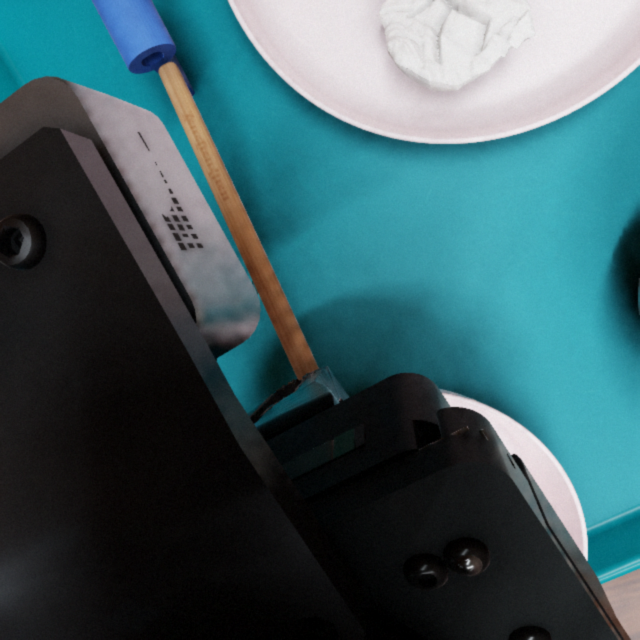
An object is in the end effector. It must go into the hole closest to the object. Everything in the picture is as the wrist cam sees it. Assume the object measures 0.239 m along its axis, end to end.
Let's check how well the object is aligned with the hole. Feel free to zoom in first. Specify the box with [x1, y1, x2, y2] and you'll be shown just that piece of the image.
[100, 50, 210, 160]
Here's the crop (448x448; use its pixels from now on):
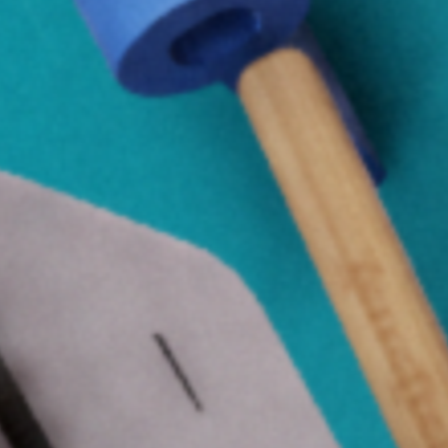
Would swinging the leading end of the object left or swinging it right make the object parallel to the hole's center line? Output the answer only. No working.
Left
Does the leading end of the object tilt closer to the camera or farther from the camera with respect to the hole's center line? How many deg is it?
18° farther
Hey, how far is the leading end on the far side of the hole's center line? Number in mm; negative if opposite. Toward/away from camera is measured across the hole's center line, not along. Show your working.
Leading end at (275, 74), hole at (215, 37)
Gap along the axis ≈ 3.4 mm
Pushed straight in, it lands at (256, 38)
Its miss has a component of 19.8 px farther from the camera
Scale that way ≈ 4.89 px/mm
Offset = 19.8 / 4.89 = 4.0 mm
Final answer: 4.0
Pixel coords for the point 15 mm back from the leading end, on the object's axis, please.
(339, 214)
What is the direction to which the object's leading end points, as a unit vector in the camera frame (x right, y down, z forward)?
[-0.42, -0.88, 0.24]
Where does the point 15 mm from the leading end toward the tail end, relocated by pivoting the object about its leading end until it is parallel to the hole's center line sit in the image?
(359, 234)
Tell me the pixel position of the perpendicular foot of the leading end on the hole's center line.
(234, 74)
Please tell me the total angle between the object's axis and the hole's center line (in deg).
18
